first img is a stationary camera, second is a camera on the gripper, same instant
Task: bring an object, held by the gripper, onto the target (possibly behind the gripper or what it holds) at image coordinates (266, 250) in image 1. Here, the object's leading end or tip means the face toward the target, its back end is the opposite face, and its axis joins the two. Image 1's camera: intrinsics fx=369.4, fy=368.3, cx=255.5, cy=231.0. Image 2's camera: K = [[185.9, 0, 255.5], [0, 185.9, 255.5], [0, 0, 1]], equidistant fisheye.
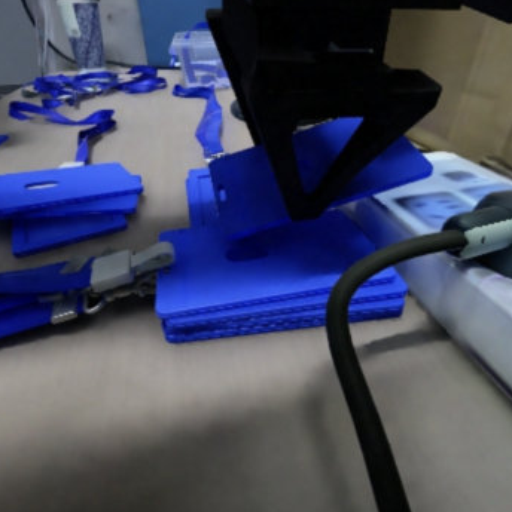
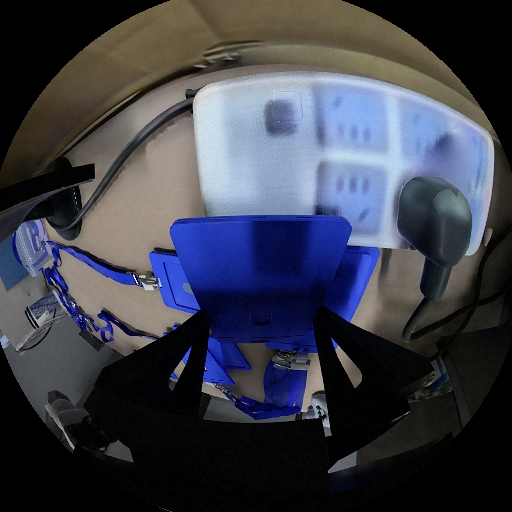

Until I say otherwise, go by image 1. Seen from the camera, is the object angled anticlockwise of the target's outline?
No
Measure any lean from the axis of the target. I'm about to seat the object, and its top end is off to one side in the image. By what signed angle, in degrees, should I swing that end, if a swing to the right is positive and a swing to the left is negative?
10°
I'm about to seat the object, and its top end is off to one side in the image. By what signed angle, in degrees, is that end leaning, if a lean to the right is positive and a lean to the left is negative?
-10°
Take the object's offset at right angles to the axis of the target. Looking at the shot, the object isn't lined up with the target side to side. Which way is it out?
Right
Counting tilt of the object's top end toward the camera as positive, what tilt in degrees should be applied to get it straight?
-17°
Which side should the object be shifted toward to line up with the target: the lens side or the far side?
the lens side
